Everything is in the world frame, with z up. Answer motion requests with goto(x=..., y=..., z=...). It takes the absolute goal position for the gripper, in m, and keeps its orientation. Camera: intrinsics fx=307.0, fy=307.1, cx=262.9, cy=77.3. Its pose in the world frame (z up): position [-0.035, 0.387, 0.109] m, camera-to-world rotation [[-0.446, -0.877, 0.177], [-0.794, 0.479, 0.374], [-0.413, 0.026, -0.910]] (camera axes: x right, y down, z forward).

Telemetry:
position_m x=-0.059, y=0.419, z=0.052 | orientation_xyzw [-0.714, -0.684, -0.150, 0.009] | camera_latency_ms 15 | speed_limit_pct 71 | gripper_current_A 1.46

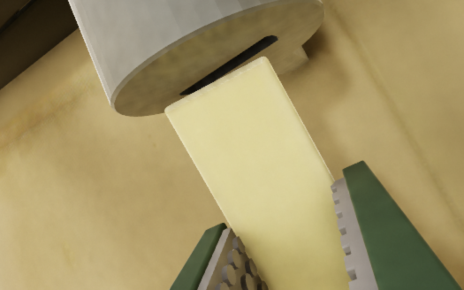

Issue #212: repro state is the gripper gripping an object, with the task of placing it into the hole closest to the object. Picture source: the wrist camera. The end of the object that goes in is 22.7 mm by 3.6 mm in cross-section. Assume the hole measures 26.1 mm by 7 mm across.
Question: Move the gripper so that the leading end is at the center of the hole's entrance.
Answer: goto(x=-0.056, y=0.419, z=0.044)
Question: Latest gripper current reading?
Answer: 1.46 A
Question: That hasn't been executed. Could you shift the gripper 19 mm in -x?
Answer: goto(x=-0.078, y=0.419, z=0.052)
